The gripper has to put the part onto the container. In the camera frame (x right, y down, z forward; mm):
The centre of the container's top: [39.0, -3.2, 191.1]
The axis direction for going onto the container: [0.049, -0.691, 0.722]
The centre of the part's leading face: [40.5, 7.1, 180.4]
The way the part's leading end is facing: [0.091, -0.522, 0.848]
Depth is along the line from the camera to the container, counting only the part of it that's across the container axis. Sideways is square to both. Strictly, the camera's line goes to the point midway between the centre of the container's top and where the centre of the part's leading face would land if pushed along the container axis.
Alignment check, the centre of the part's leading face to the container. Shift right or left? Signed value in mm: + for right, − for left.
-2.1
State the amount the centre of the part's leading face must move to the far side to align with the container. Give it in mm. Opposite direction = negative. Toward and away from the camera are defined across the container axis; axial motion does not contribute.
-0.6
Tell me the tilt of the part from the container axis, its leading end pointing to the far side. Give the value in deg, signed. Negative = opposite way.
12
